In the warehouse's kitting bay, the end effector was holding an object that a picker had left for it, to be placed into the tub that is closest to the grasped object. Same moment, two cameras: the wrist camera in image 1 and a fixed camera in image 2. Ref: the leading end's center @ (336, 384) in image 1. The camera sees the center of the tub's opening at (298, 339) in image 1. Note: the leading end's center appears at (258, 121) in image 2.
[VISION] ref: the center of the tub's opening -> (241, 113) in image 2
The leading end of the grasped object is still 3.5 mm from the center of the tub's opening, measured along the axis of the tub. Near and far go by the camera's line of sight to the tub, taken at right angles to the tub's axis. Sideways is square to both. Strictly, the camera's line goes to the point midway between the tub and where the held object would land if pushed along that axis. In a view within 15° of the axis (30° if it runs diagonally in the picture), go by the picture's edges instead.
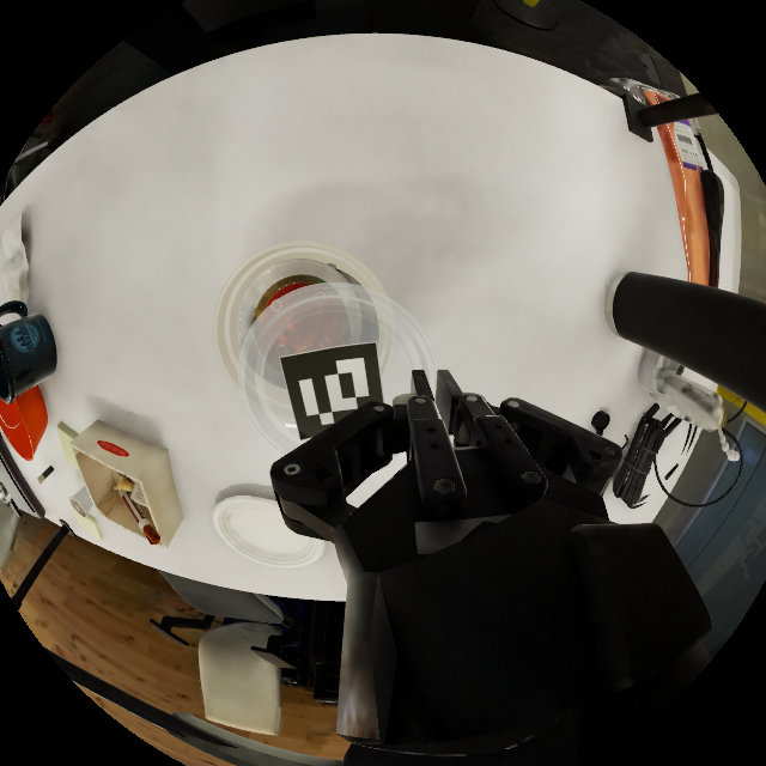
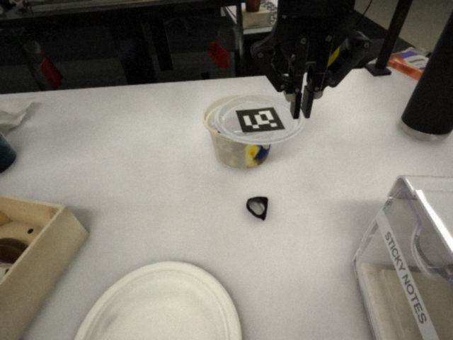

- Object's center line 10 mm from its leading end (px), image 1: (334, 391)
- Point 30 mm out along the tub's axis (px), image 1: (284, 355)
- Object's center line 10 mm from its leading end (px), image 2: (259, 114)
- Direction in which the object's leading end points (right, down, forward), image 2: [0.06, 0.72, 0.69]
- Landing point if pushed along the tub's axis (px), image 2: (258, 123)
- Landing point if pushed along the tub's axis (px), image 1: (336, 382)
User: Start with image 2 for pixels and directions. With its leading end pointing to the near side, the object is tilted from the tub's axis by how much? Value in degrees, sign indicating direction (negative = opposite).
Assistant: 0.7
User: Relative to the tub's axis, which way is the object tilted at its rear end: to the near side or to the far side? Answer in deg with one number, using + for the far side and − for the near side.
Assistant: 0.7
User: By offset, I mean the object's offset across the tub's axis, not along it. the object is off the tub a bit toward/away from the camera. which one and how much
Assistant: toward, 25.5 mm
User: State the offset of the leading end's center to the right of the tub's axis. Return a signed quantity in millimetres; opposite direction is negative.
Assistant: 24.3
